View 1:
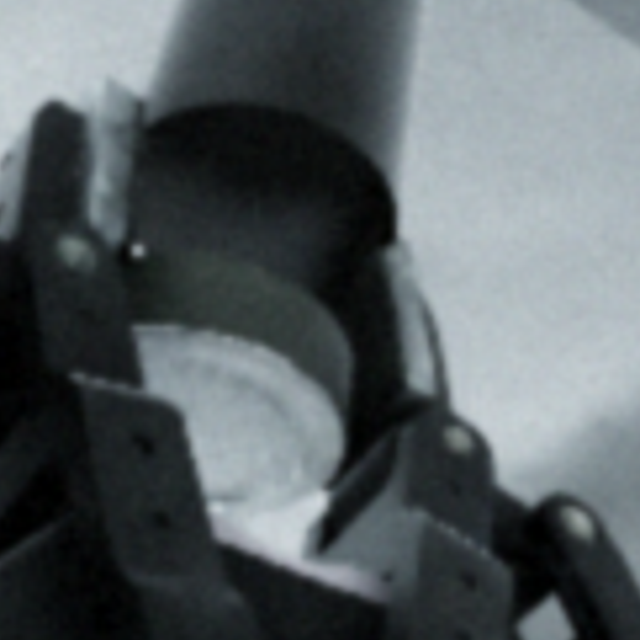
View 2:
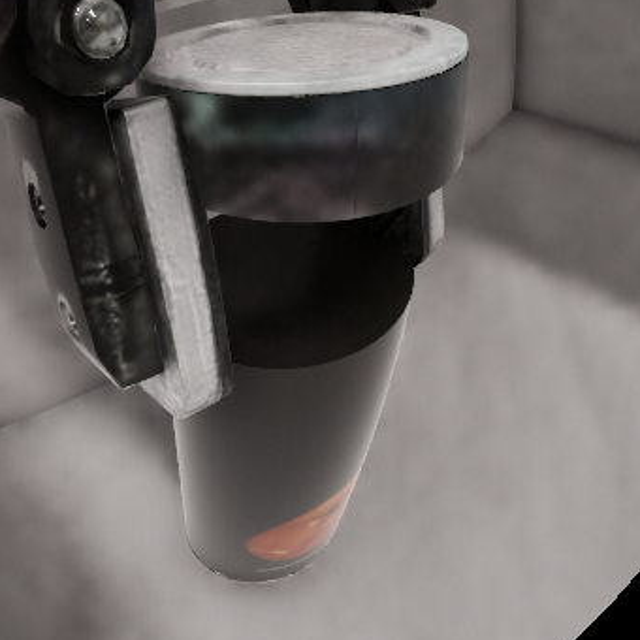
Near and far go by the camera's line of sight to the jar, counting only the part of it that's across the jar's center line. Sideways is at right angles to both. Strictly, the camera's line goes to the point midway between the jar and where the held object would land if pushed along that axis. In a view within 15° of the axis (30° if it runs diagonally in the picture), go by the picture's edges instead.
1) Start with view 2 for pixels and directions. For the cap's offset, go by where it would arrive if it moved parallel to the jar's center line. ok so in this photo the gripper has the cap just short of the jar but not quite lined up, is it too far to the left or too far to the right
too far to the right
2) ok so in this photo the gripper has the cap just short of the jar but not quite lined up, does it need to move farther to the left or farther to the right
farther to the left
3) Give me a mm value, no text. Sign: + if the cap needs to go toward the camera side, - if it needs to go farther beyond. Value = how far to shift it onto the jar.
-4
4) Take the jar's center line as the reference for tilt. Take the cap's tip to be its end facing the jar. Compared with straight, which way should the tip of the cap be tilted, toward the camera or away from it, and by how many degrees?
Away from the camera, 3.7°
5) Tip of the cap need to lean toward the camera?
No
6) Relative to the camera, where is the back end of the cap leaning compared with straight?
Away from the camera
